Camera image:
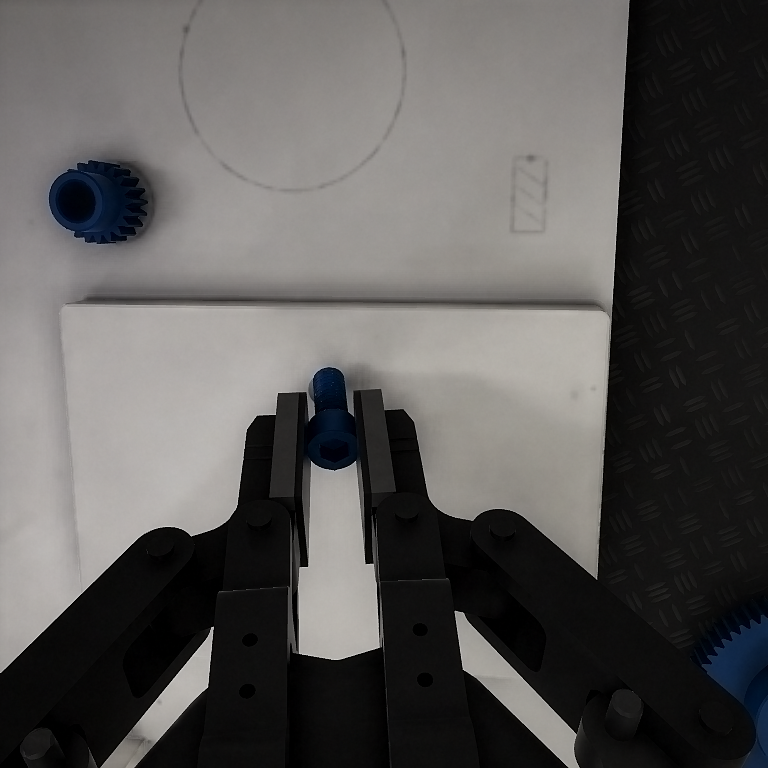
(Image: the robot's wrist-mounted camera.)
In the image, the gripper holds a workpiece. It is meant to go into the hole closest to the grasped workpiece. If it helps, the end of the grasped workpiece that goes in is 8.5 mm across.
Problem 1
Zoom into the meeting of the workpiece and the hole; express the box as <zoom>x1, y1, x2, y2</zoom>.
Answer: <zoom>240, 300, 410, 470</zoom>
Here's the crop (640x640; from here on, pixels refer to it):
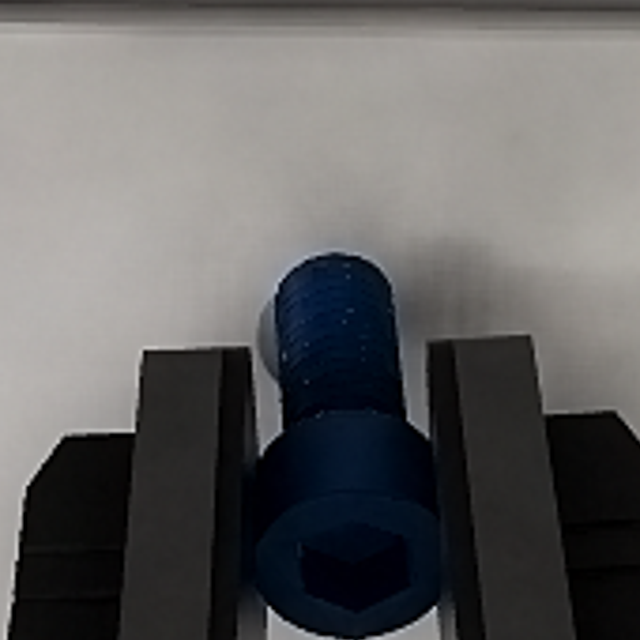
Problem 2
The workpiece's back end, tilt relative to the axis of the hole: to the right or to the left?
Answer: Right
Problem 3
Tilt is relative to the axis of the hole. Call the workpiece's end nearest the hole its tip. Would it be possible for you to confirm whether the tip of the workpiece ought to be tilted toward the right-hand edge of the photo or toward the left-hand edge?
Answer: It ought to be tilted toward the right-hand edge.
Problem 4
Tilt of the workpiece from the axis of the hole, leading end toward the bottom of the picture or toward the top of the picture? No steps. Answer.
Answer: Up
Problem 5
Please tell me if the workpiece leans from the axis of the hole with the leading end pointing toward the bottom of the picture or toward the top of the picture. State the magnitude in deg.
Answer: 26° up
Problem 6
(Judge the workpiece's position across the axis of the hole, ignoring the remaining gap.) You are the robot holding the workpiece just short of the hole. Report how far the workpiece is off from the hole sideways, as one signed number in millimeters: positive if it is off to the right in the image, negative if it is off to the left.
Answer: +2.3 mm
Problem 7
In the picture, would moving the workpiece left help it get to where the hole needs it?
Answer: Yes
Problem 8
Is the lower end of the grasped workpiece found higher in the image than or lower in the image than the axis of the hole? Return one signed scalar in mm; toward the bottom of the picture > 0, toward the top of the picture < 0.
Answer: -4.4
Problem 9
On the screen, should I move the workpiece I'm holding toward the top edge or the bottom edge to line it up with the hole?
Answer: bottom
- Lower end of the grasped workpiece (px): (333, 296)
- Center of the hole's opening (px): (319, 339)
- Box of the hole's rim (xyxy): [258, 277, 380, 399]
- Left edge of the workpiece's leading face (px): (273, 302)
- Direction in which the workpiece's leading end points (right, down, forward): [-0.10, -0.60, 0.80]
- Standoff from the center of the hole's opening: 6.6 mm
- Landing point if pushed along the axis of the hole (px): (350, 279)
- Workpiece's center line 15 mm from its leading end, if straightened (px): (289, 339)
